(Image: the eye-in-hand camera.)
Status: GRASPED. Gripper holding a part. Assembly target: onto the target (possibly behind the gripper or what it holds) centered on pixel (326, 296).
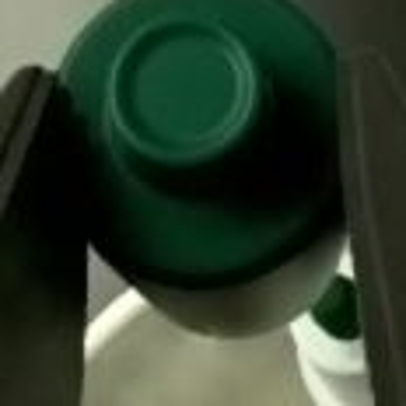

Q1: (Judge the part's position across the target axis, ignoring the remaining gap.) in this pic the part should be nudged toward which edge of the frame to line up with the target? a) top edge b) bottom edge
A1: b
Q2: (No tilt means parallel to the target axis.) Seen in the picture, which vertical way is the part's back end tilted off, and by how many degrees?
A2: Up, 5.5°
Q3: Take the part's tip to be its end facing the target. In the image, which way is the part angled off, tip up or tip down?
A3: Tip down
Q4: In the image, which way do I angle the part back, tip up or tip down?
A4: Tip up
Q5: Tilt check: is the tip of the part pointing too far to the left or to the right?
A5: left
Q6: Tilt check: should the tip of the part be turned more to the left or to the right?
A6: right
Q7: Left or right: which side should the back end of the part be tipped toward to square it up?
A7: Left
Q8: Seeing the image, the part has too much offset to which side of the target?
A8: The right
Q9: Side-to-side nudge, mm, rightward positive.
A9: -0.6 mm
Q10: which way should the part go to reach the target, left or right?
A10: left
